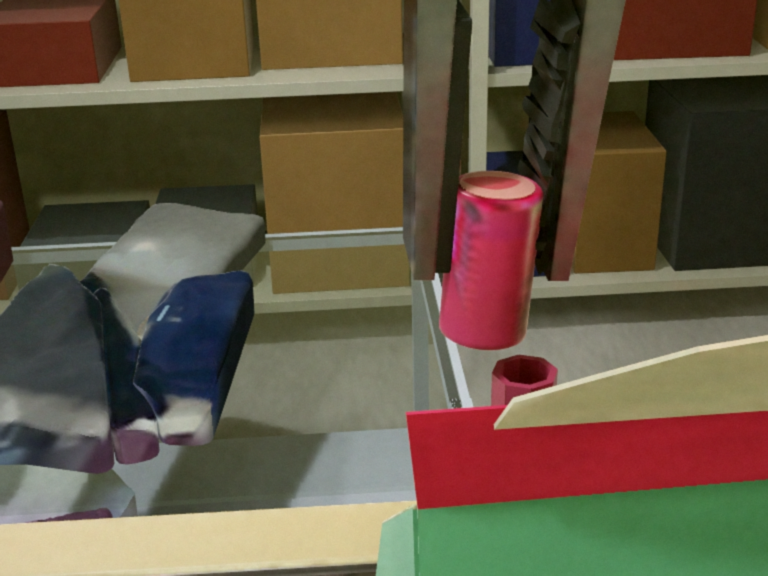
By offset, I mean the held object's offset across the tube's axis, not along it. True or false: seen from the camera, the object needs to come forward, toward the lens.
True
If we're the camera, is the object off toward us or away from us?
away from us
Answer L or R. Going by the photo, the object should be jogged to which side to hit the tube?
R
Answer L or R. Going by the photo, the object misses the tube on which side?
L
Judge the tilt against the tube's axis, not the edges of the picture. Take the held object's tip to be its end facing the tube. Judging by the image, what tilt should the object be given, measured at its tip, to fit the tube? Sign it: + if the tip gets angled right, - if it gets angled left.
4°
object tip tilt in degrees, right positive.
-4
